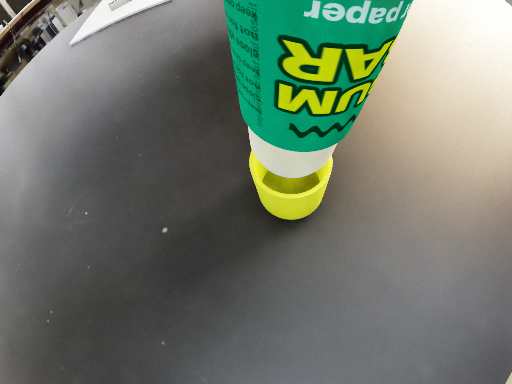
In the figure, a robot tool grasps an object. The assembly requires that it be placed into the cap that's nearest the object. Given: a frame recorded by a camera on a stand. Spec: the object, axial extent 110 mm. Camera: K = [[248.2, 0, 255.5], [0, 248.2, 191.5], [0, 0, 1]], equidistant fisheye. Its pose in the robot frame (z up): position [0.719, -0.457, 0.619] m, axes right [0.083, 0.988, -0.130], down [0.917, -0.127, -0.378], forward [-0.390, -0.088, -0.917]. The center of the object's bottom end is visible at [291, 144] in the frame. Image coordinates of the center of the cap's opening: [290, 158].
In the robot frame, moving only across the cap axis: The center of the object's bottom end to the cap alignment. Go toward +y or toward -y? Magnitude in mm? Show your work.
Move to the right ≈ -0.1 mm, along [0.14, 0.99, 0.00]
Move away from the viewer ≈ -0.7 mm, along [-0.99, 0.14, 0.00]
y: -0.1 × 0.99 + -0.7 × 0.14 = -0.2 mm
Answer: 0.2 mm -y
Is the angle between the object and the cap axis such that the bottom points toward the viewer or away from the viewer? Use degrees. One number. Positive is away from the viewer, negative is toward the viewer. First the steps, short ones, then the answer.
If it were straight, the object would be seen about 33° from end-on
It's seen about 29° from end-on
Its upper end leans 33 - 29 = 4° toward the viewer, so its bottom points away from the viewer
Answer: 4
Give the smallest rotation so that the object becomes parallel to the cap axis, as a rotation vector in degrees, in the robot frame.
[5, -5, 0]
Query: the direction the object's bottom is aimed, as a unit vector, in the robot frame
[-0.09, -0.08, -0.99]
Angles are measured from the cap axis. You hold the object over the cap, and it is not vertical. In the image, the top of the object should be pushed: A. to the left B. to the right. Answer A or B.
A
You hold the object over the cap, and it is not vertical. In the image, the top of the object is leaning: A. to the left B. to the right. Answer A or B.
B
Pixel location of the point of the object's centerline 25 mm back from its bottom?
[299, 96]
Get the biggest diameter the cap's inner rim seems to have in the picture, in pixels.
75
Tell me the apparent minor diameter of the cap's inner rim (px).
65
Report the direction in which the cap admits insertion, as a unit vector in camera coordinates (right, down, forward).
[0.13, 0.38, 0.92]
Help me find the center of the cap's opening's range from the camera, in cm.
9.1 cm
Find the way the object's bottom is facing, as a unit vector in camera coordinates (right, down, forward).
[0.04, 0.30, 0.95]
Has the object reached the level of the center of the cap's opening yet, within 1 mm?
No
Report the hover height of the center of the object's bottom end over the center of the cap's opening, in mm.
8.6
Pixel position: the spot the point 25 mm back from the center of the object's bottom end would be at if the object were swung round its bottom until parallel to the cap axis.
[289, 91]
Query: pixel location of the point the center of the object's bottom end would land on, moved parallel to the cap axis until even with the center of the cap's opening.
[291, 157]
